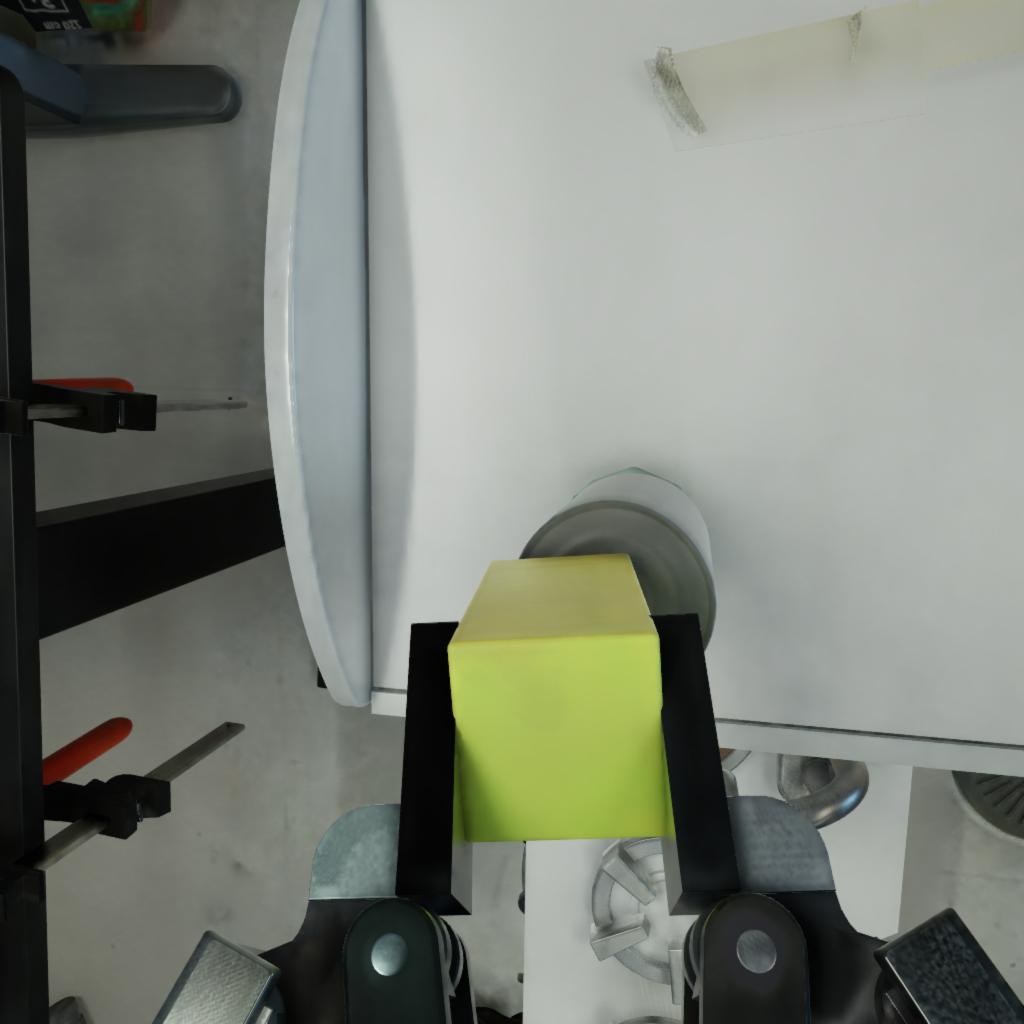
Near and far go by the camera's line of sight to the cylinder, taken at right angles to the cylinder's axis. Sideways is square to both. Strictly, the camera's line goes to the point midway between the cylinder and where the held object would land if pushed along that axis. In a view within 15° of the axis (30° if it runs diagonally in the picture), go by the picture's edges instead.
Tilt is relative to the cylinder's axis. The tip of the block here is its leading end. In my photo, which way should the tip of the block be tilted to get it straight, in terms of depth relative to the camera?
Toward the camera
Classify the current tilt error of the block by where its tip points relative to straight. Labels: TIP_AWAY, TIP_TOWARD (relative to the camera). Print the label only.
TIP_AWAY
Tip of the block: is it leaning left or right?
Left.
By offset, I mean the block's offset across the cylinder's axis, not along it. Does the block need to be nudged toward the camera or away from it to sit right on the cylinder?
Toward it
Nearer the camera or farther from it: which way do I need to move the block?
Nearer the camera.
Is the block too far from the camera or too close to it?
Too far from the camera, by 7 mm.
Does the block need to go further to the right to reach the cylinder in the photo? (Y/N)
Y
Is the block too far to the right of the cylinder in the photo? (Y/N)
N
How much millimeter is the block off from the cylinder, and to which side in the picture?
7 mm to the left
